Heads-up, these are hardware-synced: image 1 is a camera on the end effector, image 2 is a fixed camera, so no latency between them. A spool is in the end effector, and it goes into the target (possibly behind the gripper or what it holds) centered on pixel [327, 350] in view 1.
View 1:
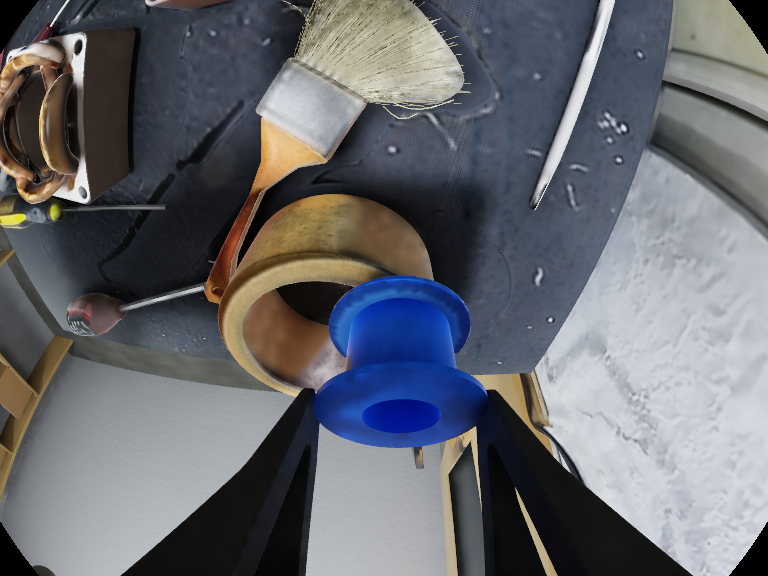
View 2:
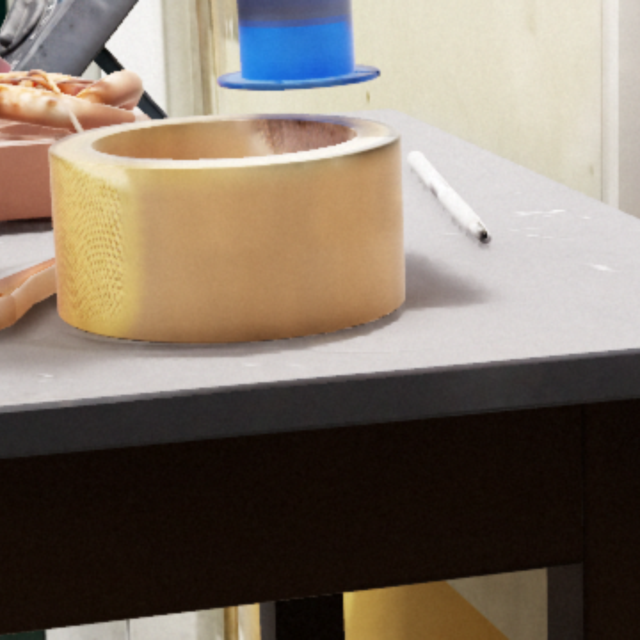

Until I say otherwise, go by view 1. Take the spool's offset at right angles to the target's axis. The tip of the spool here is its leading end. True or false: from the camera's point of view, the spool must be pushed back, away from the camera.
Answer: True
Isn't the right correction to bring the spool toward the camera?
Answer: No
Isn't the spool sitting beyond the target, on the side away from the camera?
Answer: No
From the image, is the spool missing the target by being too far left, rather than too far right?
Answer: No
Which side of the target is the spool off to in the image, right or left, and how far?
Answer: Right, 28 mm
